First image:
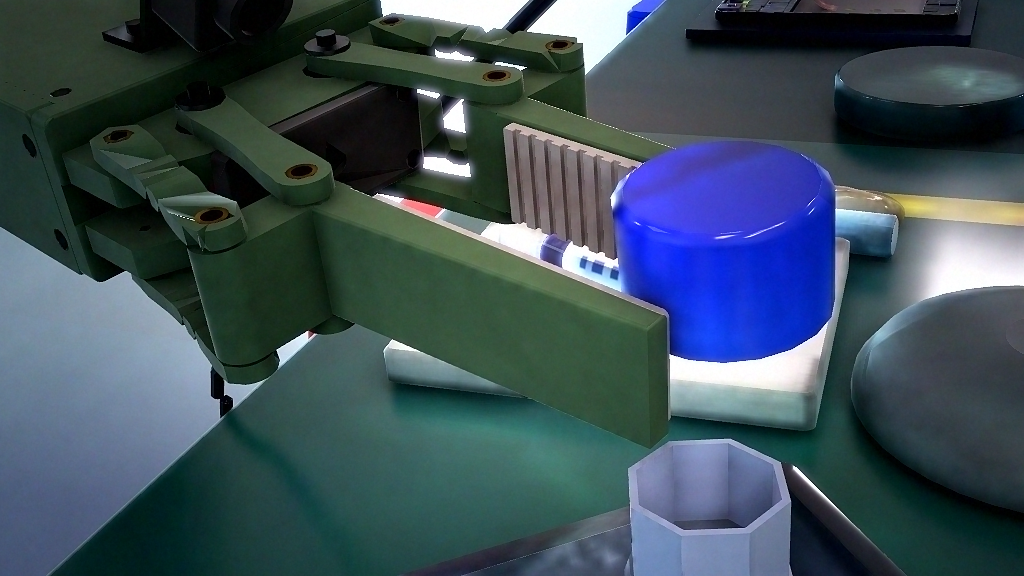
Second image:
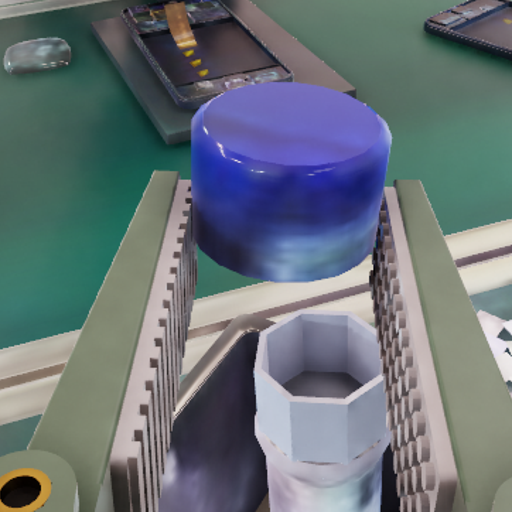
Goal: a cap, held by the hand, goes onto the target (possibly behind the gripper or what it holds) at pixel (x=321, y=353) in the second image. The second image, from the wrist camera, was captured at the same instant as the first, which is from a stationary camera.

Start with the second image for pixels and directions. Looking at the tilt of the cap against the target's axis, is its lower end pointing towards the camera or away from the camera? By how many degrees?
1 deg towards
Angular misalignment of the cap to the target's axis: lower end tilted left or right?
left
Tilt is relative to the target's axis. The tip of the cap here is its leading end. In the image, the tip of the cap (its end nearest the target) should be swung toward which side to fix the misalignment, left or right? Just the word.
right
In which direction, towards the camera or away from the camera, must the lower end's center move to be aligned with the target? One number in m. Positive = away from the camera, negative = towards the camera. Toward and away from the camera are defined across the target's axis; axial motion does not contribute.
0.0003
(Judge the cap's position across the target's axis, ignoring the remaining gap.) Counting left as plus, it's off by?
6.7 mm
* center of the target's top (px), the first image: [706, 484]
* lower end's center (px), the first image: [726, 300]
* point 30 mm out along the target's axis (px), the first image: [705, 334]
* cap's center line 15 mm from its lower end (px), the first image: [722, 221]
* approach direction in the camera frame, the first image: [0.08, 0.89, 0.46]
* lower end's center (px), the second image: [283, 224]
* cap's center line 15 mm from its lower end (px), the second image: [289, 154]
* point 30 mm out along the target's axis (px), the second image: [320, 236]
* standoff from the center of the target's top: 0.0330 m
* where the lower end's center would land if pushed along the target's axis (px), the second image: [289, 355]
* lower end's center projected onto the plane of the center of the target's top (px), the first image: [726, 465]
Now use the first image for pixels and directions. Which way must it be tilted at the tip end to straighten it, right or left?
left
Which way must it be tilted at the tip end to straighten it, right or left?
left
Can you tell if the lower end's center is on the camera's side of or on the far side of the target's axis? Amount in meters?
0.0057 m to the far side
